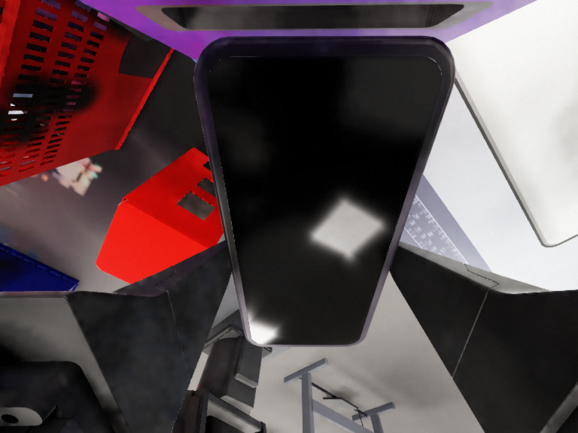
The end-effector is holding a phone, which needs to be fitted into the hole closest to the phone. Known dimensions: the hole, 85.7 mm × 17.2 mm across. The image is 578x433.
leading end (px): (325, 38)
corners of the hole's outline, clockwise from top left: (155, 7), (470, 3), (432, 27), (185, 29)
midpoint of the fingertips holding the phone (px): (305, 249)
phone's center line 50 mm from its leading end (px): (314, 193)
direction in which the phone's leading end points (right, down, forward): [0.00, -0.86, -0.51]
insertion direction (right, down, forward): [0.00, -0.89, -0.46]
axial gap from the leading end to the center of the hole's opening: 7 mm
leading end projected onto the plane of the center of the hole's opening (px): (327, 8)
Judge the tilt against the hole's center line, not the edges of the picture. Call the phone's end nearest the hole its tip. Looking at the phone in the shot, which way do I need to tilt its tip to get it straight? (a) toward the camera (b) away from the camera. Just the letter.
b
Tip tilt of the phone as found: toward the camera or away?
As found, the tip is tilted 4° toward the camera.
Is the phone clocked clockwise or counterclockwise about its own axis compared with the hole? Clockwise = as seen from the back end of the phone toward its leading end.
clockwise
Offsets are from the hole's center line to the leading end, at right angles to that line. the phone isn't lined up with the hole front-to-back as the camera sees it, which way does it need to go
back, away from the camera
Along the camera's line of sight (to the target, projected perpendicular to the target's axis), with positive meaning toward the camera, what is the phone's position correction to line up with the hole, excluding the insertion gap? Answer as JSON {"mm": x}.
{"mm": -6}
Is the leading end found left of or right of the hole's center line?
right
